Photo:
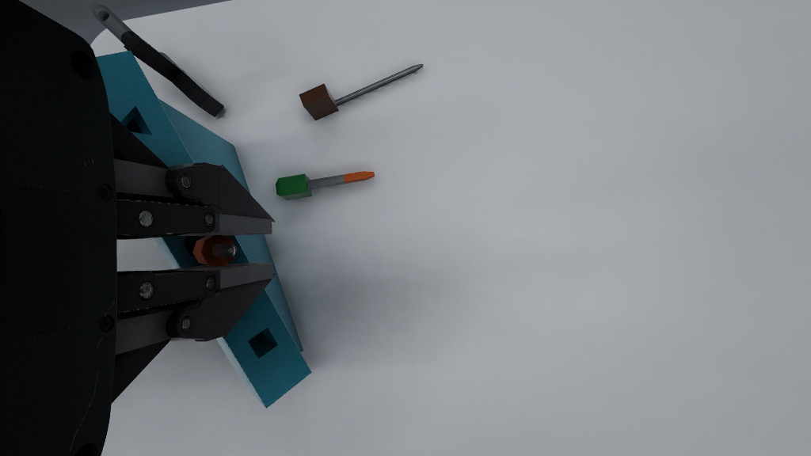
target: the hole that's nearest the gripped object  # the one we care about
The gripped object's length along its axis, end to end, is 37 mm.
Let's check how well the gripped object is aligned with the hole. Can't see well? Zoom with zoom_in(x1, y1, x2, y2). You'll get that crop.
zoom_in(150, 200, 250, 300)
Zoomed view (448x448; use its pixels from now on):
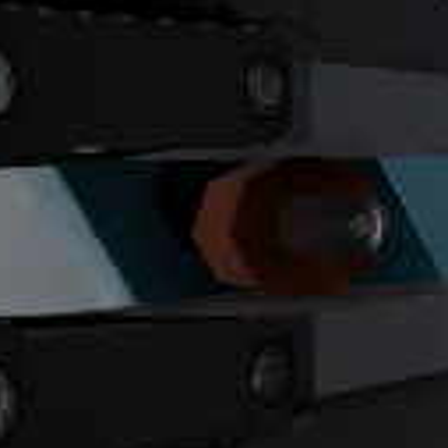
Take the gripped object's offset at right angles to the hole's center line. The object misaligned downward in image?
Yes
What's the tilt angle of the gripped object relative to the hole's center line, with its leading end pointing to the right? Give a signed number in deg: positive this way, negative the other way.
-0.3
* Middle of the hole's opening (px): x=241, y=185
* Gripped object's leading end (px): x=266, y=226
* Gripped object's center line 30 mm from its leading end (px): x=342, y=225
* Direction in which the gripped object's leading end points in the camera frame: [-0.61, 0.05, 0.79]
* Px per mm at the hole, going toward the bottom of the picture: 10.6
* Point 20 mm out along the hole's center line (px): x=285, y=181
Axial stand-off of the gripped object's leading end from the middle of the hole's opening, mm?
Can't tell exactly when looking along the axis: about 0 to 12 mm. A side view would help.
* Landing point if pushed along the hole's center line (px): x=264, y=226
